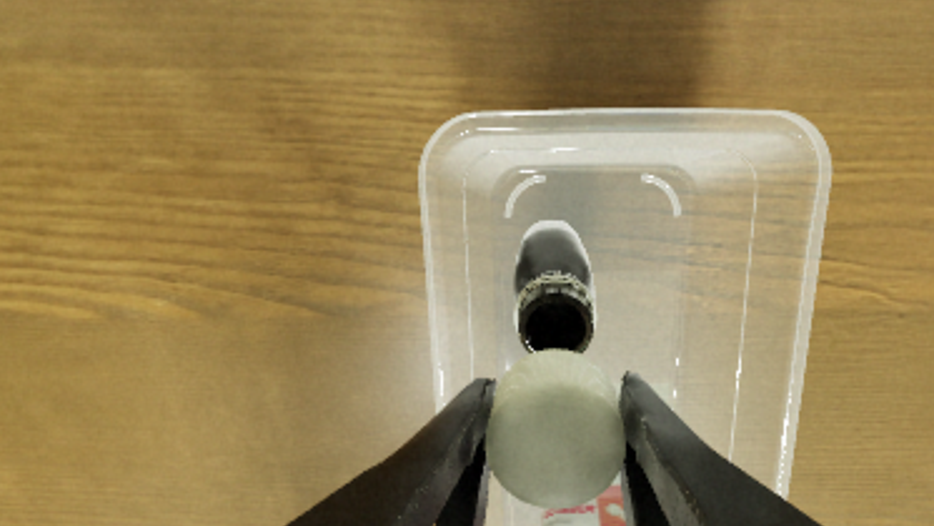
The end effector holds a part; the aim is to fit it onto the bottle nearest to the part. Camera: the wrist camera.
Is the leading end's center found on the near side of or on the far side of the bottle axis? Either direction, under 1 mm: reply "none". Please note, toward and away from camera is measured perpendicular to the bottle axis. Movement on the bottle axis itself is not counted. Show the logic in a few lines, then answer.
Leading end at [555, 407], bottle at [555, 329]
Gap along the axis ≈ 33.0 mm
Pushed straight on, it lands at [554, 348]
Its miss has a component of 18.9 px to the far side
Scale that way ≈ 2.91 px/mm
Offset = 18.9 / 2.91 = 6.5 mm
Final answer: Far side

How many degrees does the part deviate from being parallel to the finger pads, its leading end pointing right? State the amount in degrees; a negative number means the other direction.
0

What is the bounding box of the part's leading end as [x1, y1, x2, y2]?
[494, 349, 617, 461]

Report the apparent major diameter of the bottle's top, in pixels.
76 px

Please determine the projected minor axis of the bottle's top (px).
71 px

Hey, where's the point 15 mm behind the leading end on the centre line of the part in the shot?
[555, 447]

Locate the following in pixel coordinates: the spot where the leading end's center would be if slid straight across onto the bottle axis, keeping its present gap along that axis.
[557, 382]

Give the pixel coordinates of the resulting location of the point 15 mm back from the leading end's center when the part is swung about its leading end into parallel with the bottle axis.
[556, 449]
